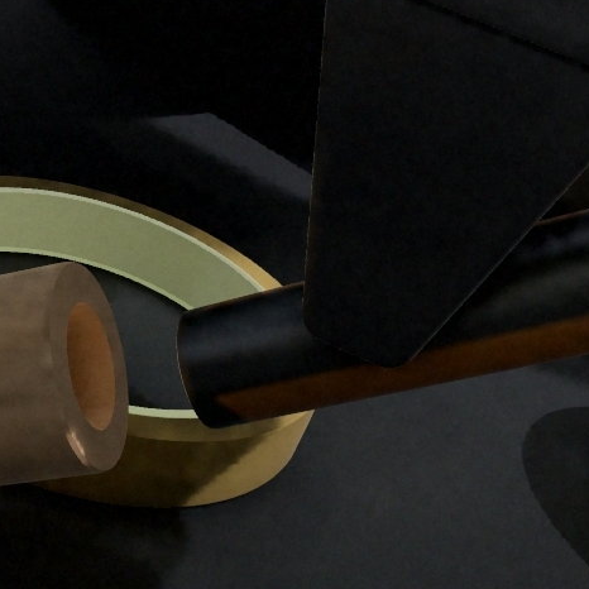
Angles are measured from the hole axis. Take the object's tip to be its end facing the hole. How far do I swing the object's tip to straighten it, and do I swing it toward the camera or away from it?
4°, toward the camera

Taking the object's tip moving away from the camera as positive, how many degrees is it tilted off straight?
4°

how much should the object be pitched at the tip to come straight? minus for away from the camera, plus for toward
+4°

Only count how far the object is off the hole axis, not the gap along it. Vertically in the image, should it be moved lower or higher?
Higher

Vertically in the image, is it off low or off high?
Low

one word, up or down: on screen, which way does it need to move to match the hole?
up

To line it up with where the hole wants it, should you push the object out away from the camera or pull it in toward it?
Pull in

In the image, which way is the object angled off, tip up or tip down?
Tip down

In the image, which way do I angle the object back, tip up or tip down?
Tip up
